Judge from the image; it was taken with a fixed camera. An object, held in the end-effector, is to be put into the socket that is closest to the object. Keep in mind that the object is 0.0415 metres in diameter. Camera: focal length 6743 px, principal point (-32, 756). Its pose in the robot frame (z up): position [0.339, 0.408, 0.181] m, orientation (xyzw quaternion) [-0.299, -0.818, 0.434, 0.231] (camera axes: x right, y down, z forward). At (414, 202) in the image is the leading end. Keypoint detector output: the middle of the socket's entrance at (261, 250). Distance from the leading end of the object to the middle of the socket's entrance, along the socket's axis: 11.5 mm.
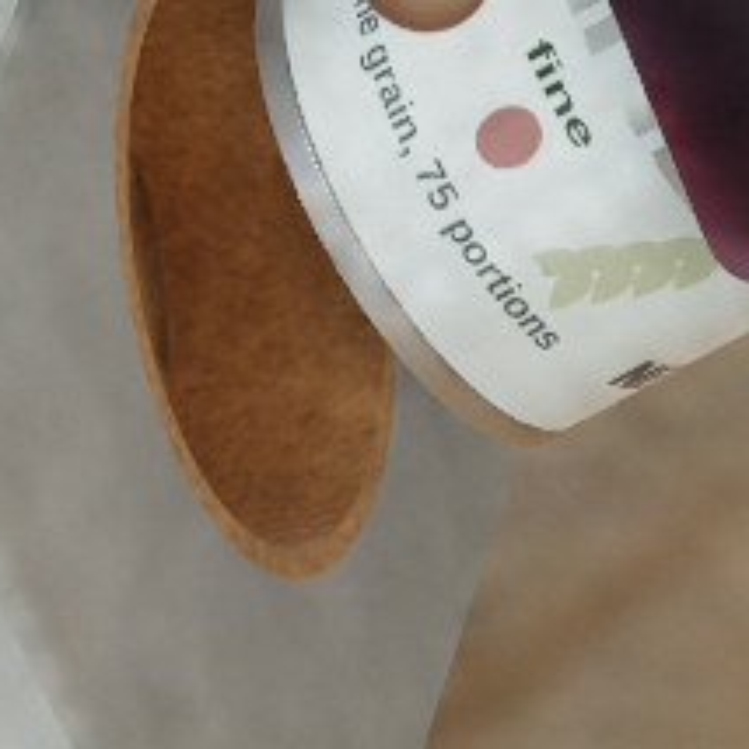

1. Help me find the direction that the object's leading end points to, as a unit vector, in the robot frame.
[0.40, -0.61, -0.68]

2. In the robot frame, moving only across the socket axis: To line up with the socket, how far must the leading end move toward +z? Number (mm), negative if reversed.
-0.5

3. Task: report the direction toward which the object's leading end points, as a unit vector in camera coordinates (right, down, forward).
[-0.79, 0.42, 0.45]

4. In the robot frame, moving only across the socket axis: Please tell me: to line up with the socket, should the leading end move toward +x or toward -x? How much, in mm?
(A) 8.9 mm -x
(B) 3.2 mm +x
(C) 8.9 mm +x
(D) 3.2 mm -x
B

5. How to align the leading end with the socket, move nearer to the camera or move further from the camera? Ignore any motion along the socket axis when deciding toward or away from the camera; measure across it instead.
Nearer

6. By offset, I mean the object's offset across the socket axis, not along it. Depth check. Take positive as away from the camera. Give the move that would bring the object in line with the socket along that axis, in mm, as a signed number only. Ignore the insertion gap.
-3.3

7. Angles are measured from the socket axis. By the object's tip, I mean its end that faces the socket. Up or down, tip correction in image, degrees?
Up 19°

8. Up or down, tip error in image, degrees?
Down 19°

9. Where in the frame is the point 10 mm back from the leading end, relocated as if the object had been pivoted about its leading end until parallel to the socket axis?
(537, 184)

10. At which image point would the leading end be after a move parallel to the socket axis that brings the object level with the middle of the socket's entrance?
(275, 224)

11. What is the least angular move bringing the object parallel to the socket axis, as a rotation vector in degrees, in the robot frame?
[-18, -5, -6]

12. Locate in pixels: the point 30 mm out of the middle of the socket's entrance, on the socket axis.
(632, 194)
